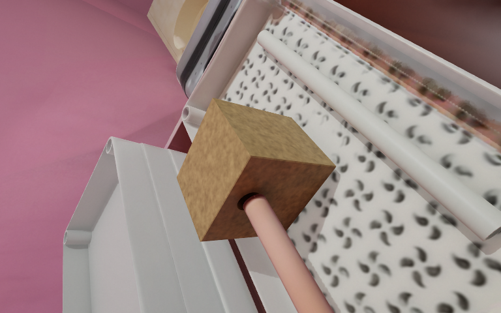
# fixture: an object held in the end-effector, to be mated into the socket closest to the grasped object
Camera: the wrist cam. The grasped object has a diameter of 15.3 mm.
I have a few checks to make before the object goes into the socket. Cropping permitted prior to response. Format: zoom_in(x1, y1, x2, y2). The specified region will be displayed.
zoom_in(200, 150, 300, 250)
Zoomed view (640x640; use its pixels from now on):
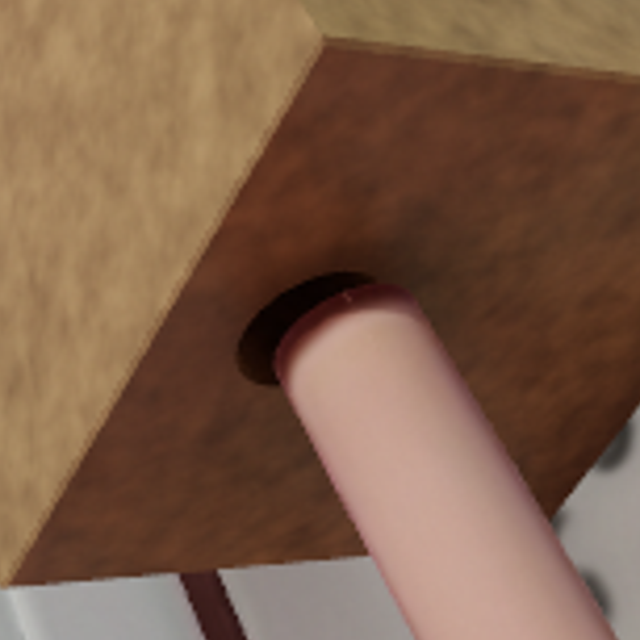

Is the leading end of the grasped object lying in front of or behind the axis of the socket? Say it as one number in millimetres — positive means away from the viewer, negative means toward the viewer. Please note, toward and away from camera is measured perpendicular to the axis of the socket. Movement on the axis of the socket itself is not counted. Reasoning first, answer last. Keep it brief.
Leading end at (345, 336), socket at (312, 330)
Gap along the axis ≈ 2.6 mm
Pushed straight in, it lands at (334, 317)
Its miss has a component of 0.2 px toward the viewer
Scale that way ≈ 5.59 px/mm
Offset = 0.2 / 5.59 = 0.0 mm
=> 0.0

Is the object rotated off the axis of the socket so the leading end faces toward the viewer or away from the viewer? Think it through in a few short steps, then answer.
If it were straight, the object would be seen about 58° from end-on
It's seen about 60° from end-on
Its tail end leans 60 - 58 = 2° away from the viewer, so its leading end points toward the viewer
=> Toward
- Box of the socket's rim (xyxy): [236, 271, 386, 386]
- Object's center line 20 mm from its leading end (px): (439, 503)
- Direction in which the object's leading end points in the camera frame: [-0.42, -0.67, 0.62]
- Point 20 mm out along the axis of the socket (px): (402, 491)
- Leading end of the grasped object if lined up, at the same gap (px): (323, 349)
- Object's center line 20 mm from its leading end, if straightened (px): (439, 498)
